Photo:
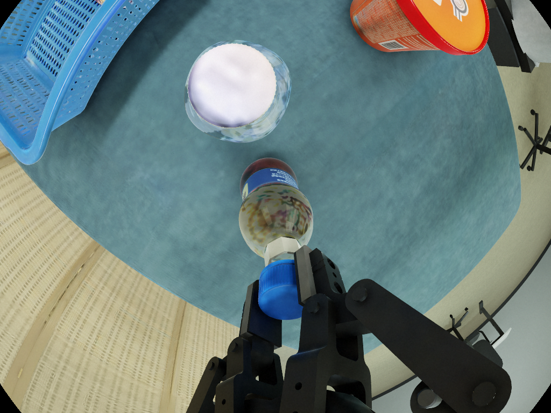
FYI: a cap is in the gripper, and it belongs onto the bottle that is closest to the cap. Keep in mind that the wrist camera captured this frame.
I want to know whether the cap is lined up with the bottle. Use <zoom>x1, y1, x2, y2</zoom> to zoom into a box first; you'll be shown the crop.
<zoom>220, 230, 320, 330</zoom>
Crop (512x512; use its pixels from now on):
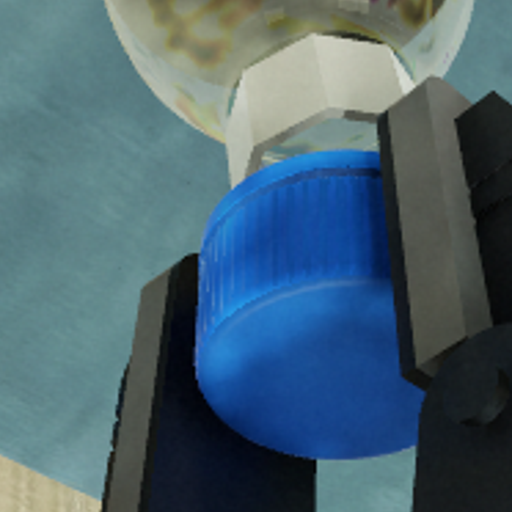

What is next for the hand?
Swing the cap's rear end 6.3° right, pivoting on its leading end. Shift the cap 1 mm right. Then push it straight on.
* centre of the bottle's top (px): [340, 191]
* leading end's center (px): [341, 255]
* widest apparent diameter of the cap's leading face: 281 px
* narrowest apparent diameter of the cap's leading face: 198 px
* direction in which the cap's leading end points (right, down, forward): [0.01, -0.43, 0.90]

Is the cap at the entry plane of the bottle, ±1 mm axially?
no
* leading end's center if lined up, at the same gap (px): [355, 256]
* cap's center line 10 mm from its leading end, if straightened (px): [355, 322]
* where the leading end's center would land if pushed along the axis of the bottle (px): [327, 189]
